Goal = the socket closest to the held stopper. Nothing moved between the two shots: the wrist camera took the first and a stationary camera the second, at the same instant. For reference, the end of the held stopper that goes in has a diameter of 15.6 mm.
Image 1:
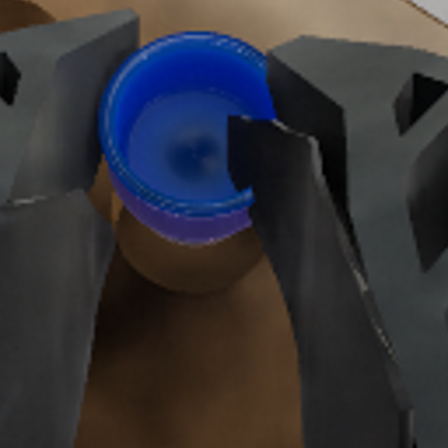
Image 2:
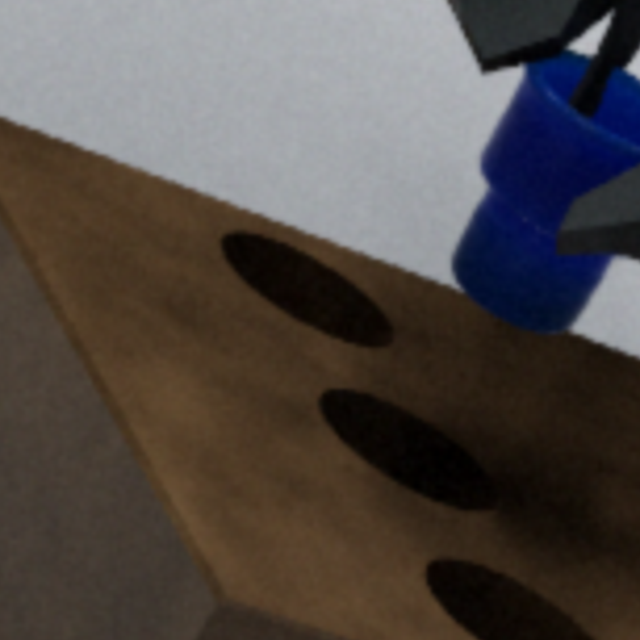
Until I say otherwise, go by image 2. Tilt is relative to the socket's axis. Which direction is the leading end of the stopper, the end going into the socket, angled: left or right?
right
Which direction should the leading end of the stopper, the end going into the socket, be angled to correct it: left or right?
left
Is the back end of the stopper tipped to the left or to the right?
left
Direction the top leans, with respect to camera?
Toward the camera.
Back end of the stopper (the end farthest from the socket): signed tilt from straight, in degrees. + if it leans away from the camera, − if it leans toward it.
-4°
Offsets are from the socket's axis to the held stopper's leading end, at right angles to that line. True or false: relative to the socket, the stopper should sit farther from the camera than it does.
False
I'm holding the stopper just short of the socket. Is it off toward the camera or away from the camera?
It's off away from the camera.
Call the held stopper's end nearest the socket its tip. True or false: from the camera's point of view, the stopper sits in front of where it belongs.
False
